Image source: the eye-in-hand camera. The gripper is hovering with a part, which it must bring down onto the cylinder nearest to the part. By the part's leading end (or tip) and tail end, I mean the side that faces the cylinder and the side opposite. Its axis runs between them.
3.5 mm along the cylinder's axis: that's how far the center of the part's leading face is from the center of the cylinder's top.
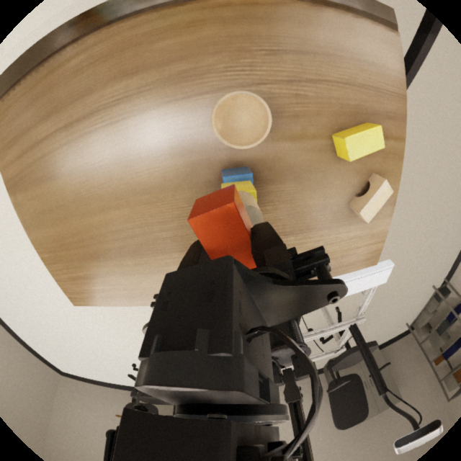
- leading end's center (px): [231, 227]
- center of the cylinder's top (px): [244, 222]
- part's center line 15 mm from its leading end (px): [231, 238]
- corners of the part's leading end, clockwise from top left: [195, 199], [234, 183], [263, 251], [229, 262]
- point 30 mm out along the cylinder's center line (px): [251, 246]
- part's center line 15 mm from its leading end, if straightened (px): [233, 238]
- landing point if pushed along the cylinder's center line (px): [231, 225]
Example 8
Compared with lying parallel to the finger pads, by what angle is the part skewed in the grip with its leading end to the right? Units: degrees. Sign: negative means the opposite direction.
0
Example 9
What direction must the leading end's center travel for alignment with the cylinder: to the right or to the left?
right
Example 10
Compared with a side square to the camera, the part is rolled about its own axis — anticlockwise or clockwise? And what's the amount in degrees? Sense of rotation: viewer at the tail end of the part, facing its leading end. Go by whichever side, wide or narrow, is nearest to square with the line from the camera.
23 degrees anticlockwise
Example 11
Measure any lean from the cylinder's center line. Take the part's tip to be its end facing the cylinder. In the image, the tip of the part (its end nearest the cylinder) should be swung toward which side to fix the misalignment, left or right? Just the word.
left
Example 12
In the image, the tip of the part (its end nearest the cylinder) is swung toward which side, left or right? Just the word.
right
